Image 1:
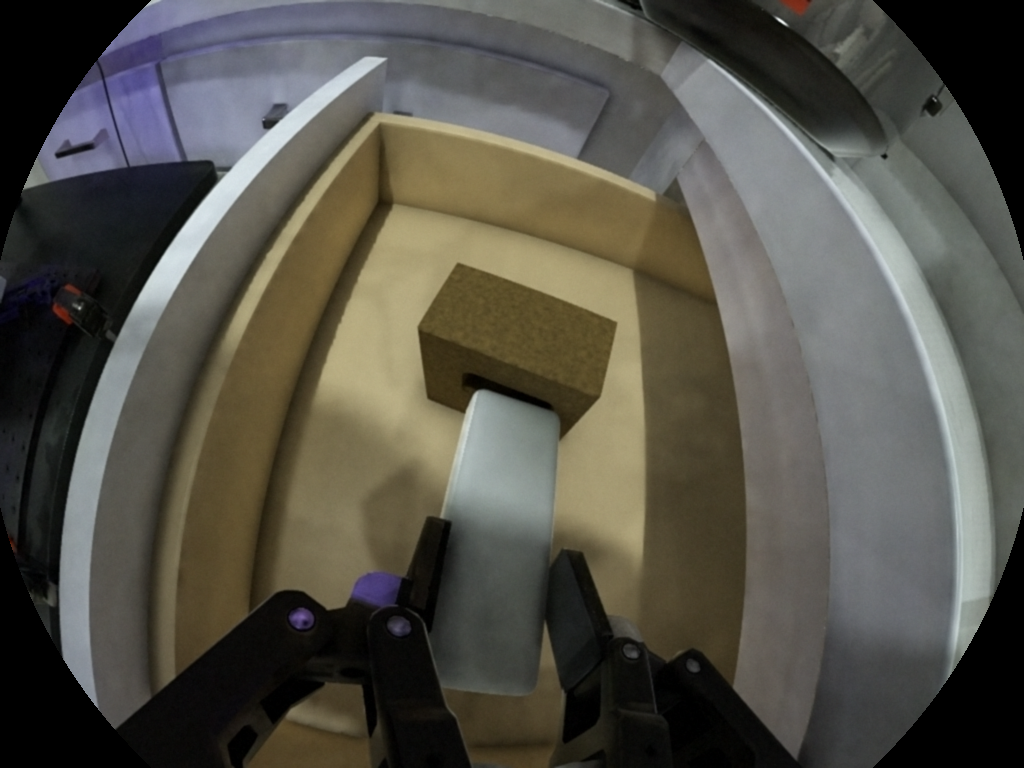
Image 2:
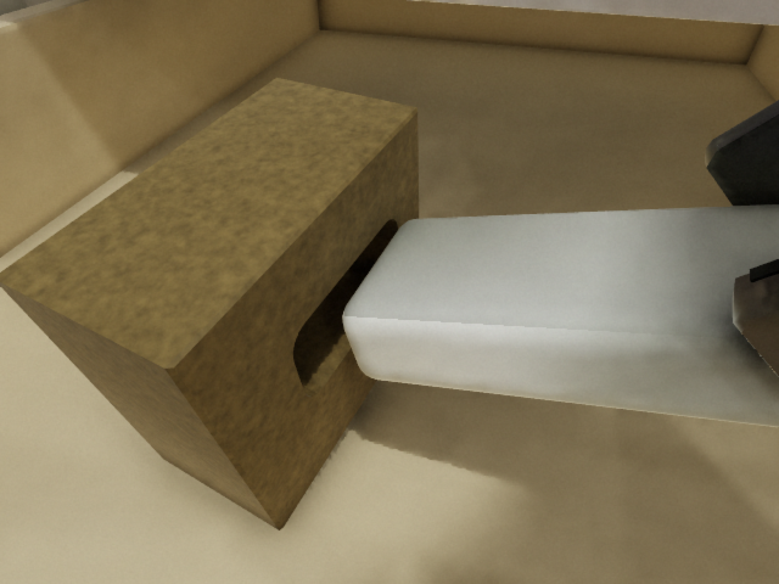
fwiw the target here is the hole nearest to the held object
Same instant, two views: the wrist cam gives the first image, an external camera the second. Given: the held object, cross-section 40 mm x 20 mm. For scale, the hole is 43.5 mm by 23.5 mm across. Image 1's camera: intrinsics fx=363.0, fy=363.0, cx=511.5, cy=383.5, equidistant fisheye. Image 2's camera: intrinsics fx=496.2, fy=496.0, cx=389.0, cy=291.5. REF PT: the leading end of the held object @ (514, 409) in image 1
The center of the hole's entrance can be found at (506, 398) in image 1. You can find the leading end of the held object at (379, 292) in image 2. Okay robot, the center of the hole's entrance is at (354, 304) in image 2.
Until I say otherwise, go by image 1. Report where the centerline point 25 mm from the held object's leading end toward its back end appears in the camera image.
(506, 457)

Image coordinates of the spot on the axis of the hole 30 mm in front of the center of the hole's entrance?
(482, 458)

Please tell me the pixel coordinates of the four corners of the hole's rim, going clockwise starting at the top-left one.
(462, 369), (557, 405), (544, 424), (461, 391)

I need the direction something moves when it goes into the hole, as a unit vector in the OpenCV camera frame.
[0.33, -0.83, 0.46]

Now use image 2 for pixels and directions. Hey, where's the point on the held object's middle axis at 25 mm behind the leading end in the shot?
(486, 296)

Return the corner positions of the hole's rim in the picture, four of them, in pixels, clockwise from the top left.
(396, 209), (400, 277), (309, 406), (287, 344)

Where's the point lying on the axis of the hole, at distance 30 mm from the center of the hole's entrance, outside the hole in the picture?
(478, 352)

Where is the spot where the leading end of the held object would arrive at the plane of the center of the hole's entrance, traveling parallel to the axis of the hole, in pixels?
(365, 287)

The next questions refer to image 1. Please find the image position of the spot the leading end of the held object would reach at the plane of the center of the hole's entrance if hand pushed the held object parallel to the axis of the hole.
(516, 401)

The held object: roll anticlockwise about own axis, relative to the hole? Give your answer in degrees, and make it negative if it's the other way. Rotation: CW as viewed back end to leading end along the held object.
-7

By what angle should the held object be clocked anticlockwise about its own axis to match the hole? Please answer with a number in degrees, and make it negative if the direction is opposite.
+7

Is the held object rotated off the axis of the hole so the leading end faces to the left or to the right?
left

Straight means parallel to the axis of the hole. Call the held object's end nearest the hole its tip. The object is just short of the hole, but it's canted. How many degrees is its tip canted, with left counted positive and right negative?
+9°

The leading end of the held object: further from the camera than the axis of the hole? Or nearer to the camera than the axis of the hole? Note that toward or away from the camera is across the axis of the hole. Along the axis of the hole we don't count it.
nearer

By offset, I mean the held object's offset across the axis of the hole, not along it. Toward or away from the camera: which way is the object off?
Toward the camera

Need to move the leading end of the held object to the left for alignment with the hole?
yes

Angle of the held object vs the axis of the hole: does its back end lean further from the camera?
no

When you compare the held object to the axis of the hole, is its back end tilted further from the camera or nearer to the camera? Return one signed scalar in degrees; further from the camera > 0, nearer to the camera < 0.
-15
